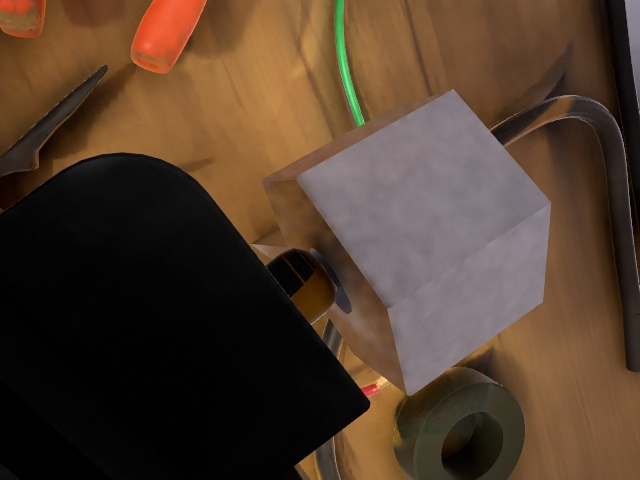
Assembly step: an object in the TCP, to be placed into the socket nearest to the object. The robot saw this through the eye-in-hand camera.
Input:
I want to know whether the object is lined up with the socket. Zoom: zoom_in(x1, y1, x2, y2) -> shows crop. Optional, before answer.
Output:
zoom_in(240, 120, 420, 300)
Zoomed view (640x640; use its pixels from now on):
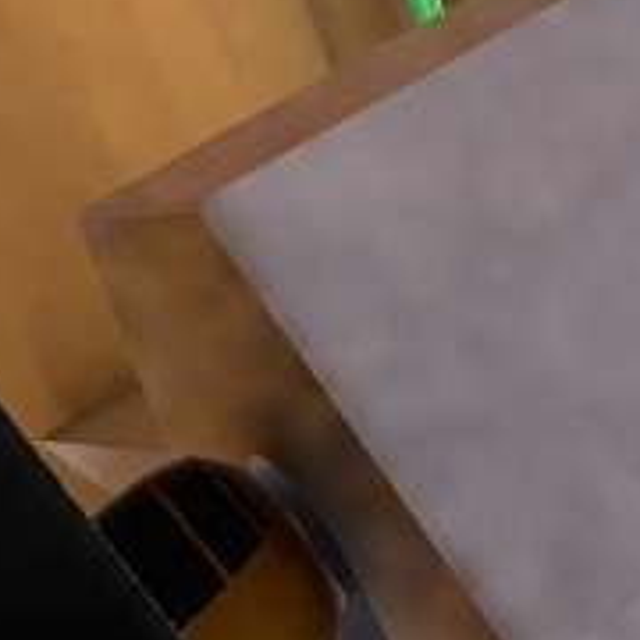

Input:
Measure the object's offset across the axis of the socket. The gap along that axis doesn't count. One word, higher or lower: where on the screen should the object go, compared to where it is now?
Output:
lower

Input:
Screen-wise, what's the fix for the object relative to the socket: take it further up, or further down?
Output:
Take it further down on the screen.

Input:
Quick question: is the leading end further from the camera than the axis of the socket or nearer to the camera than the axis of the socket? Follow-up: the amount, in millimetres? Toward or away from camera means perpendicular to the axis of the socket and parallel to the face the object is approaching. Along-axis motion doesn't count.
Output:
5.0 mm nearer

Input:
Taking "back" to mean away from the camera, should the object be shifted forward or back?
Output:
back

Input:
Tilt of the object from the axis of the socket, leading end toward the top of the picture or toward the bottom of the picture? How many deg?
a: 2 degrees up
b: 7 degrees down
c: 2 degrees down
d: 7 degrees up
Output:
d

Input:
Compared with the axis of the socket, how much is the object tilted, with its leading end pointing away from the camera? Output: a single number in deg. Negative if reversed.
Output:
-8
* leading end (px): [298, 524]
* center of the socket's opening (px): [318, 574]
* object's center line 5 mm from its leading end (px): [232, 577]
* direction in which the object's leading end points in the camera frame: [0.78, -0.61, 0.11]
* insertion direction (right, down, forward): [0.83, -0.50, 0.24]

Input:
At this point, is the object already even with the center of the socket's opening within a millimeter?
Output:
yes
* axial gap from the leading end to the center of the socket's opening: 0.6 mm
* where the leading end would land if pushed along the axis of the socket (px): [306, 519]
